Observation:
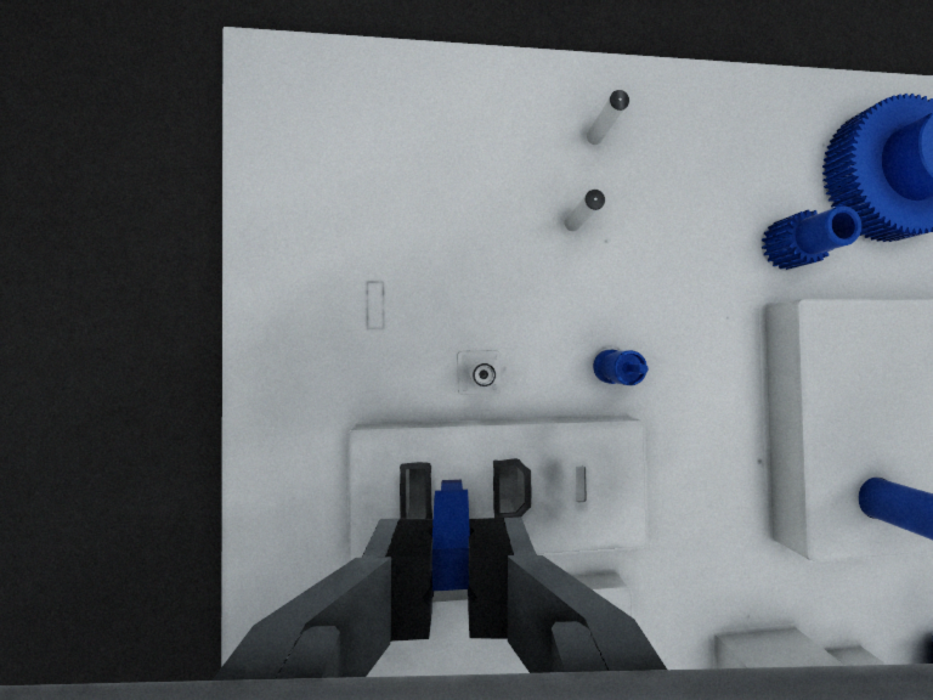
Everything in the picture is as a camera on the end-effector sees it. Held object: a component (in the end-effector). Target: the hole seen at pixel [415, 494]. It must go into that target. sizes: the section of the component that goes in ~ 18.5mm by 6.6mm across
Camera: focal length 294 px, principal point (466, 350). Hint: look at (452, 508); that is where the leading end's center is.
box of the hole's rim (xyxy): [405, 468, 426, 521]
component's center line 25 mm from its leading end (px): (451, 565)
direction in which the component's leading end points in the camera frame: [-0.04, 0.00, 1.00]
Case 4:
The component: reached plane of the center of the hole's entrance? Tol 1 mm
no
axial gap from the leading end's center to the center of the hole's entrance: 0.0174 m
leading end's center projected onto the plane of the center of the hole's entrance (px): (450, 484)
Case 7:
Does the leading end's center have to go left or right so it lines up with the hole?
left
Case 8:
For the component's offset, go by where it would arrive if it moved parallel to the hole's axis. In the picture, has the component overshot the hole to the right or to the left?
It has overshot to the right.
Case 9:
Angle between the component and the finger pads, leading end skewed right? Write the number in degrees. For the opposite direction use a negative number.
-1
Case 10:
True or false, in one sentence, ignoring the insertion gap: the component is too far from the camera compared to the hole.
False, it is not too far from the camera.
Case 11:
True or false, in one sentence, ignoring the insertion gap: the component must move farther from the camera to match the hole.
True, it must move farther from the camera.
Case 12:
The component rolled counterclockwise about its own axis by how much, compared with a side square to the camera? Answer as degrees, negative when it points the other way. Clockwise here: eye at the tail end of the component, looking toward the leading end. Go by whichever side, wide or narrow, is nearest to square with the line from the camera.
2
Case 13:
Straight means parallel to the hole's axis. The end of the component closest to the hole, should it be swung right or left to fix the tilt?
It should be swung left.
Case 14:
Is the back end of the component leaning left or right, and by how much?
Left, 2°
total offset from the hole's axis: 0.0136 m
